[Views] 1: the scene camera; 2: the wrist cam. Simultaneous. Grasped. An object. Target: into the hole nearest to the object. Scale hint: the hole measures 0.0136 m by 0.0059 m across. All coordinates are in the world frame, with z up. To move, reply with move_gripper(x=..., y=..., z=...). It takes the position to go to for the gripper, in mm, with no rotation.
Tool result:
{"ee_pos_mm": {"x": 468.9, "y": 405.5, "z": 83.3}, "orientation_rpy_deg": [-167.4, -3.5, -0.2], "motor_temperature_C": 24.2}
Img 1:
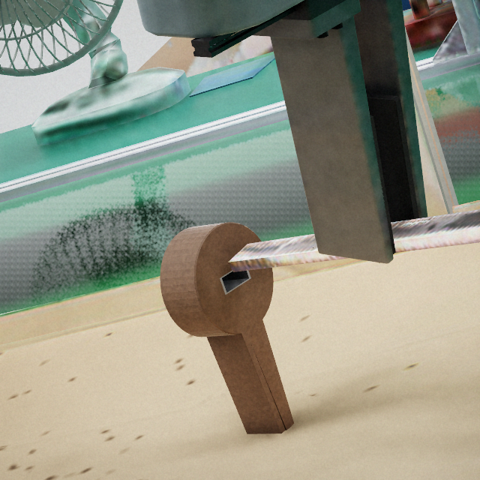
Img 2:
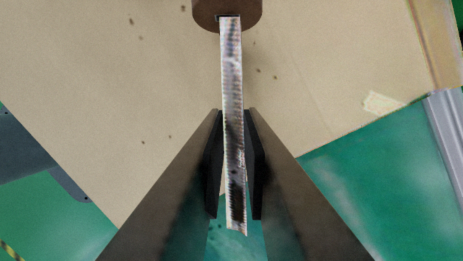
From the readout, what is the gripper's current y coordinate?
405.5
